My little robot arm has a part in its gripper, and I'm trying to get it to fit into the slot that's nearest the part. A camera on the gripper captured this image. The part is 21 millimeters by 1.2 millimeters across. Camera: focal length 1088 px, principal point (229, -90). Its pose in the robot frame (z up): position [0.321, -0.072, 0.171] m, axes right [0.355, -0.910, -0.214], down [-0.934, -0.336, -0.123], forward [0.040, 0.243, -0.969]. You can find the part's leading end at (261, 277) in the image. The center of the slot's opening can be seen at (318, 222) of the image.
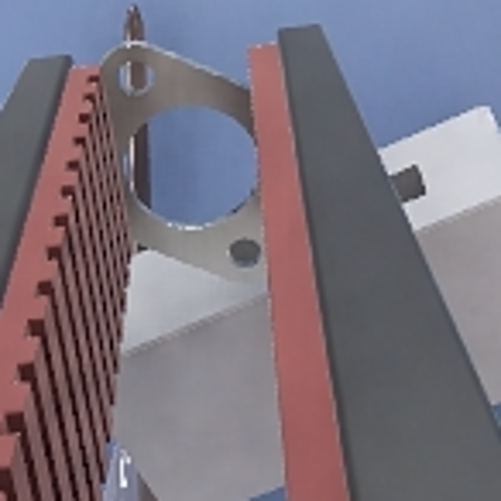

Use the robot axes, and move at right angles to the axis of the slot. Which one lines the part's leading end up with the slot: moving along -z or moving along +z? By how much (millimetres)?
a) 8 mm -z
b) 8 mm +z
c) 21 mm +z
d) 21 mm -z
a
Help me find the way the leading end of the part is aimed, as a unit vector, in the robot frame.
[-0.61, -0.66, -0.45]
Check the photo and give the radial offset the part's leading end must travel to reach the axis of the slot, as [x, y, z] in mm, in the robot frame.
[7.6, -1.2, -8.0]
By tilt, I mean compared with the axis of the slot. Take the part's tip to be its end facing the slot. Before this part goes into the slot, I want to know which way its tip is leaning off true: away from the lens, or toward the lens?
Toward the lens
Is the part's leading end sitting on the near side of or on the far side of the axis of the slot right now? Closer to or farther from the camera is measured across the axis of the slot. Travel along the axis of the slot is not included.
near side
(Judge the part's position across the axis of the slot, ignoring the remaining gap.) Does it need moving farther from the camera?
Yes.
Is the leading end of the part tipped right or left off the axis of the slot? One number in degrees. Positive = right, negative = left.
1
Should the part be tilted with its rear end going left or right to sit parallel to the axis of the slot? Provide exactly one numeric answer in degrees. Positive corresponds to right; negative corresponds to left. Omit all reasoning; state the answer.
1
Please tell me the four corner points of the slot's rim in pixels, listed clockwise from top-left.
(216, 248), (418, 163), (427, 194), (216, 282)
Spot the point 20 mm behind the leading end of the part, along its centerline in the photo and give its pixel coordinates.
(168, 127)
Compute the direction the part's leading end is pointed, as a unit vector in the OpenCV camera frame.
[0.48, 0.84, 0.25]
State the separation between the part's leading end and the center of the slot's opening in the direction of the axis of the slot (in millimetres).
3
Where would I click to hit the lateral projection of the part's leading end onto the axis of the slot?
(307, 203)
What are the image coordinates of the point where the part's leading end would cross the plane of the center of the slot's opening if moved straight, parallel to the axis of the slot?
(273, 296)
